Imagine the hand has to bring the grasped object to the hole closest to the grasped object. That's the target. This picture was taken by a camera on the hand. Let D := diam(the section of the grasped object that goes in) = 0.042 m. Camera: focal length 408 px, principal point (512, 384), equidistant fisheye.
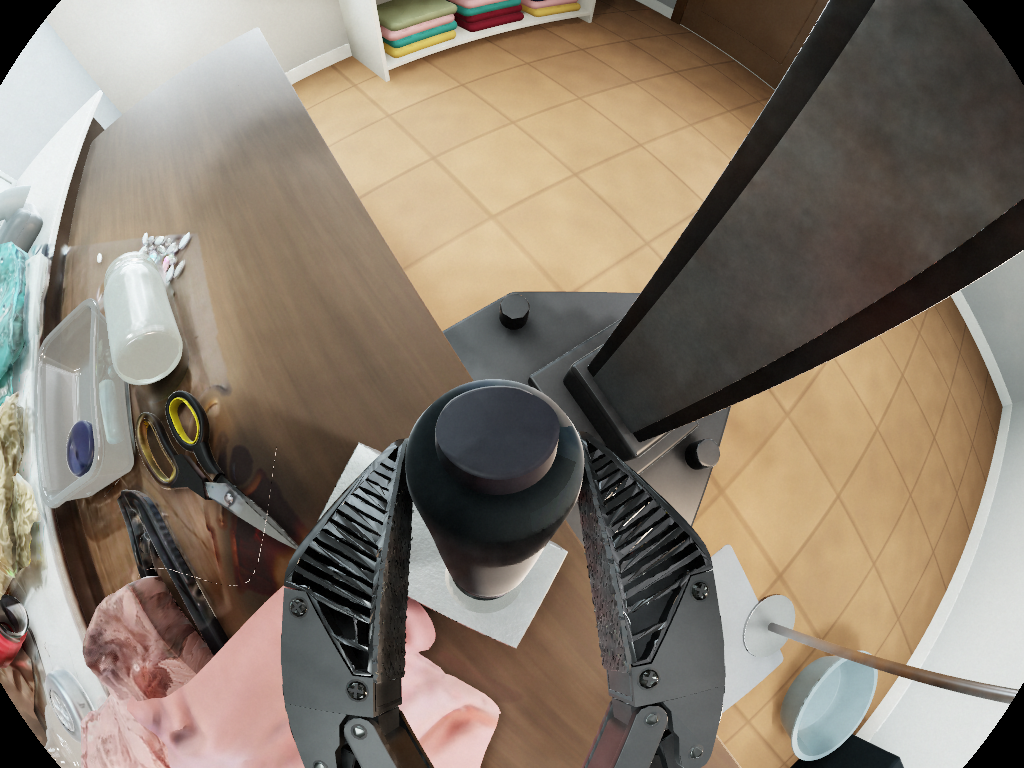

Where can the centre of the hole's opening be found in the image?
(484, 577)
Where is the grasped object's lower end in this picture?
(487, 564)
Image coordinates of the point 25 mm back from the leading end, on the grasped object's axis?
(488, 551)
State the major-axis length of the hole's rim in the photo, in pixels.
78
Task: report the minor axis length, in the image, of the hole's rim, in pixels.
74
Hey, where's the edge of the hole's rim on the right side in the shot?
(523, 576)
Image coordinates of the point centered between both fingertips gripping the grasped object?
(491, 432)
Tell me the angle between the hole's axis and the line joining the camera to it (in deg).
12
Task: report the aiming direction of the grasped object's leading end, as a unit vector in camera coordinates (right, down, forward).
[-0.07, 0.64, 0.77]
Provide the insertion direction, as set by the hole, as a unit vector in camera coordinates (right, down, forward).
[-0.05, 0.27, 0.96]
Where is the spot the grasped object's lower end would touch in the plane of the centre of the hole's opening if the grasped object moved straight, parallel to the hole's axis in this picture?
(487, 561)
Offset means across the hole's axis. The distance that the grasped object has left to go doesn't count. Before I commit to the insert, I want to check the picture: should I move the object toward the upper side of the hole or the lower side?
Move it toward the lower side in the picture.
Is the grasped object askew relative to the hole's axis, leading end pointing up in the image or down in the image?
down
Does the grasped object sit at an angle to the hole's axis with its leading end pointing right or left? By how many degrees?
1° left
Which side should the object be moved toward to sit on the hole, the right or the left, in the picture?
left
